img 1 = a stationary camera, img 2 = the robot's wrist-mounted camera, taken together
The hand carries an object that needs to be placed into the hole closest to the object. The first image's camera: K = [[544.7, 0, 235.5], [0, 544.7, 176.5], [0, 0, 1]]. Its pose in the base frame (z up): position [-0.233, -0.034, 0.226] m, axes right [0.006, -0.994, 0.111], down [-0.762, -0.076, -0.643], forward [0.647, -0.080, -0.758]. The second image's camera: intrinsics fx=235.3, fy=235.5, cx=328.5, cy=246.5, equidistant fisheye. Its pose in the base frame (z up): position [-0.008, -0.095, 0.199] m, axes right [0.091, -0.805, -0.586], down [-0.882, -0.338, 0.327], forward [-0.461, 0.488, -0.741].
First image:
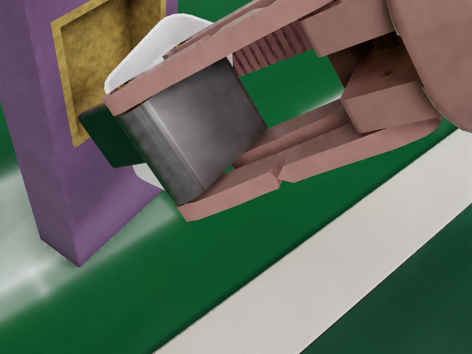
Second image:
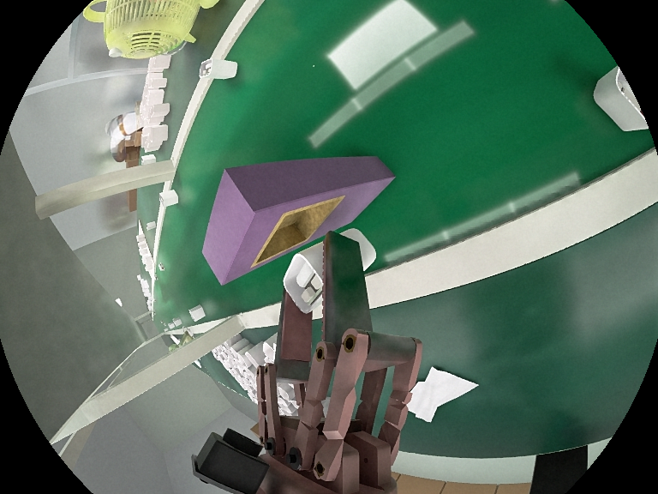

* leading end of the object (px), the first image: (147, 94)
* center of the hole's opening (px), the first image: (118, 56)
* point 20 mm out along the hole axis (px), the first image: (160, 80)
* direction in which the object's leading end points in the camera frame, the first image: [-0.87, -0.39, 0.31]
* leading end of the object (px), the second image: (316, 253)
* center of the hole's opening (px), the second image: (298, 230)
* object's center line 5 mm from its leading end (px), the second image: (321, 259)
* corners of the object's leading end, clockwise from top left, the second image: (295, 251), (351, 225), (330, 255), (282, 281)
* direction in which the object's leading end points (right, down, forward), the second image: [-0.60, -0.75, 0.26]
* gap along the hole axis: 18 mm
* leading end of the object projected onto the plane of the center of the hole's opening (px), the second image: (300, 232)
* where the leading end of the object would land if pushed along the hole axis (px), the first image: (110, 73)
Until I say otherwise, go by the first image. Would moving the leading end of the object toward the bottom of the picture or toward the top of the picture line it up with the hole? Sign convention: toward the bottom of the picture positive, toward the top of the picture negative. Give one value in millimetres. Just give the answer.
-7
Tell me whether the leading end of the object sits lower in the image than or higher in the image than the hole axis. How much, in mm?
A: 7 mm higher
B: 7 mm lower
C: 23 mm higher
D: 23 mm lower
B
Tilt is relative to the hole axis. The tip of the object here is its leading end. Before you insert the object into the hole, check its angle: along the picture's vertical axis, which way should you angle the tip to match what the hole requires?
Up
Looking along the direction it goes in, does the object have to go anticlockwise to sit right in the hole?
No
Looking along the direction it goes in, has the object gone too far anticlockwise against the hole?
Yes
